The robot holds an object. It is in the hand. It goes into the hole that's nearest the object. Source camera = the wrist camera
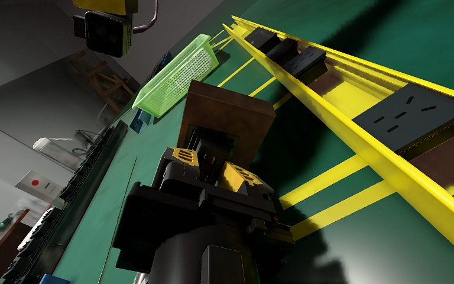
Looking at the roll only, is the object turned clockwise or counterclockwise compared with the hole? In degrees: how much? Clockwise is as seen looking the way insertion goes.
6.8° clockwise
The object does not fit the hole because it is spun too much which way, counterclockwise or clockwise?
clockwise
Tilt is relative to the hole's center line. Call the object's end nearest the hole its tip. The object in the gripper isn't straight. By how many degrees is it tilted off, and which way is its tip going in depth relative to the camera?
19.2°, tip away from the camera
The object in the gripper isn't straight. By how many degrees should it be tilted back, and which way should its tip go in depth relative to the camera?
19.2°, tip toward the camera
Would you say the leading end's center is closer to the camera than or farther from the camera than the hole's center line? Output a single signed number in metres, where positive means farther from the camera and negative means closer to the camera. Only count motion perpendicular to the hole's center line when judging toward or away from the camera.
-0.0015
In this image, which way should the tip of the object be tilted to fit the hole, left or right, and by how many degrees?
Right, 5.1 degrees
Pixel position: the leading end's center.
[206, 155]
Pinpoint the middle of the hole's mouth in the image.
[208, 150]
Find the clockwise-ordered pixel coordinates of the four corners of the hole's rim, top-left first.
[192, 128], [234, 139], [222, 169], [184, 160]
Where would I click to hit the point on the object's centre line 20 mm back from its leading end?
[207, 163]
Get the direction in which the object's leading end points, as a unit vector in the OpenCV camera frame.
[-0.13, -0.34, 0.93]
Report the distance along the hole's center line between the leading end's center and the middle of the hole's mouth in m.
0.0093 m
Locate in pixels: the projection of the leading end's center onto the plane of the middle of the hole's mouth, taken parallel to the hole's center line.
[207, 149]
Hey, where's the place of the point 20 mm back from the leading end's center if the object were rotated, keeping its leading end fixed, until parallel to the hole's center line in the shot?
[204, 168]
